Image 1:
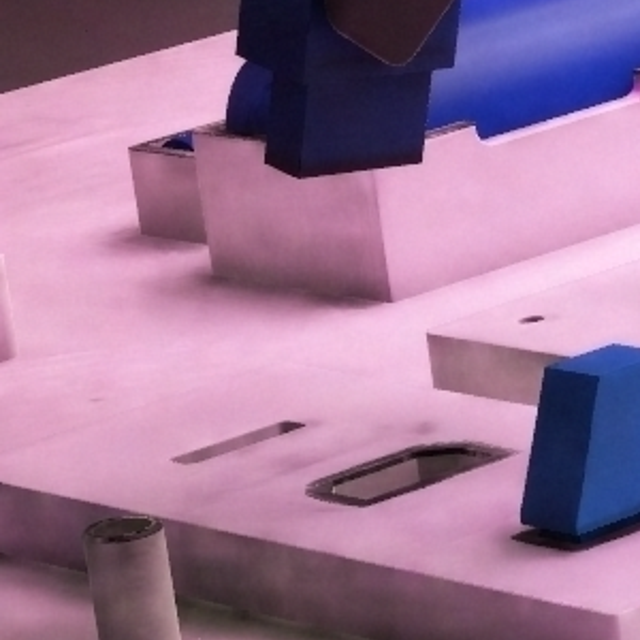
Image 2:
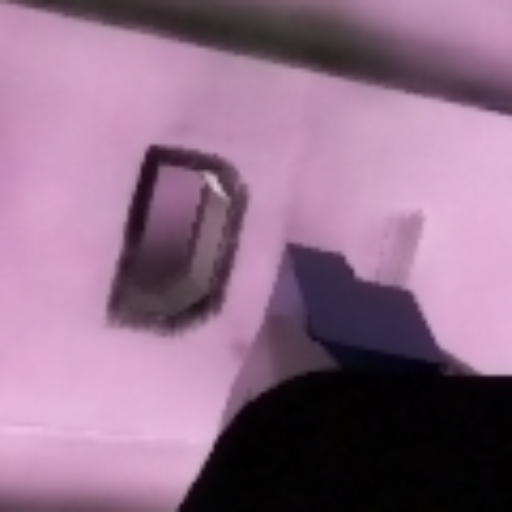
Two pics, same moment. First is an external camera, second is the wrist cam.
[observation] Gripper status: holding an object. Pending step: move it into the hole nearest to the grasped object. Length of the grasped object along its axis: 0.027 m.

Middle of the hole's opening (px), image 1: [402, 471]
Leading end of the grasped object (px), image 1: [335, 159]
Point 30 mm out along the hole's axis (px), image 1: [365, 206]
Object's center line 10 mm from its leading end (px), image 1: [344, 70]
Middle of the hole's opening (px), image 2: [182, 243]
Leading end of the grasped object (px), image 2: [306, 329]
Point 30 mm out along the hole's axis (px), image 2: [263, 323]
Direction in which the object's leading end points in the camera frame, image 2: [-0.21, -0.31, 0.93]
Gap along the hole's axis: 35 mm
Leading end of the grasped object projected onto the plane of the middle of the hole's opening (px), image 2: [202, 235]
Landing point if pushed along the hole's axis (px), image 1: [379, 472]

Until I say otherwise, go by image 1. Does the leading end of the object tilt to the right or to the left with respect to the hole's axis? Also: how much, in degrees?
13.5° left

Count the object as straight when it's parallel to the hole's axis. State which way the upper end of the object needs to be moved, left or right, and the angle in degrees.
Left, 13.5 degrees

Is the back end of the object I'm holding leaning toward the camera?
Yes.

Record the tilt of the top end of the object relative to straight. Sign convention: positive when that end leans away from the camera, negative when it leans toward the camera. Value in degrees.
-4.9°

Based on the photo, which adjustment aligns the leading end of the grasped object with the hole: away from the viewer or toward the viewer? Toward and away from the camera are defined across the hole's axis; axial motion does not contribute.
Toward

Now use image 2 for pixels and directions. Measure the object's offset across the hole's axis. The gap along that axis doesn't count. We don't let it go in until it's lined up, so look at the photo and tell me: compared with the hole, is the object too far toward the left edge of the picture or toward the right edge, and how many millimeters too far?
Toward the right edge, 3 mm

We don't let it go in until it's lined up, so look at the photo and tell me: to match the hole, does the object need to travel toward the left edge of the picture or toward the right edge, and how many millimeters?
Toward the left edge, 3 mm
